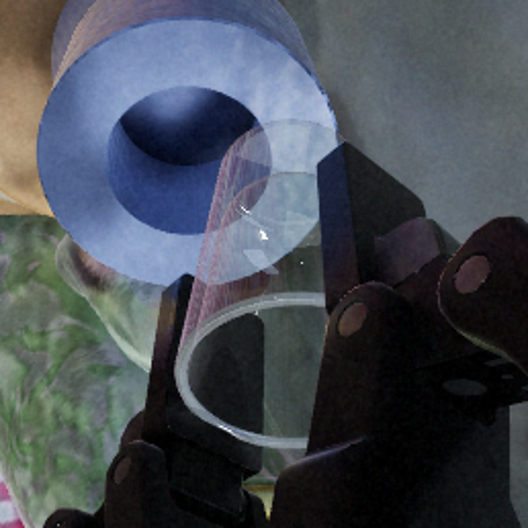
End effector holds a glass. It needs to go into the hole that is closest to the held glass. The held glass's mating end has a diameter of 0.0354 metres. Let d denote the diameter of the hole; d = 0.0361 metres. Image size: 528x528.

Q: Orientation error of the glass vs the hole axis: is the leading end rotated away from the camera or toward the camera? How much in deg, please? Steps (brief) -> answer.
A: Leading end at (290, 175)
50 mm back along its center line: (294, 353)
If it were straight, that would be at (327, 321)
The difference has a component of 30.0 px away from the camera
At about 4.63 px/mm, that's 30.0 / 4.63 = 6.5 mm
Its tail end leans asin(6.5 / 50) = 7° that way, so its leading end points toward the camera
=> Toward, 7°

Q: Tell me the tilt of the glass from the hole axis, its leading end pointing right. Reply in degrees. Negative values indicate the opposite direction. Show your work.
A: Leading end at (290, 175)
50 mm back along its center line: (294, 353)
If it were straight, that would be at (327, 321)
The difference has a component of 35.9 px left
At about 6.16 px/mm, that's 35.9 / 6.16 = 5.8 mm
Its tail end leans asin(5.8 / 50) = 7° that way, so its leading end points right
=> +7

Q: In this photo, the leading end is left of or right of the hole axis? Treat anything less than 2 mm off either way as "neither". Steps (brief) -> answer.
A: Leading end at (290, 175), hole at (188, 164)
Gap along the axis ≈ 5.2 mm
Pushed straight in, it lands at (287, 164)
Its miss has a component of 98.7 px right
Scale that way ≈ 4.62 px/mm
Offset = 98.7 / 4.62 = 21.4 mm
=> Right

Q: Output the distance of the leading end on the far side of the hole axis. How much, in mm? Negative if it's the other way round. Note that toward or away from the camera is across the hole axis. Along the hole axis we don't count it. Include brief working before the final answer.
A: Leading end at (290, 175), hole at (188, 164)
Gap along the axis ≈ 5.2 mm
Pushed straight in, it lands at (287, 164)
Its miss has a component of 13.5 px away from the camera
Scale that way ≈ 4.09 px/mm
Offset = 13.5 / 4.09 = 3.3 mm
=> +3.3
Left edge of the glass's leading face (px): (220, 180)
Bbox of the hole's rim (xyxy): [104, 86, 271, 234]
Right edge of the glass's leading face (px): (361, 170)
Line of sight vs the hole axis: 27°
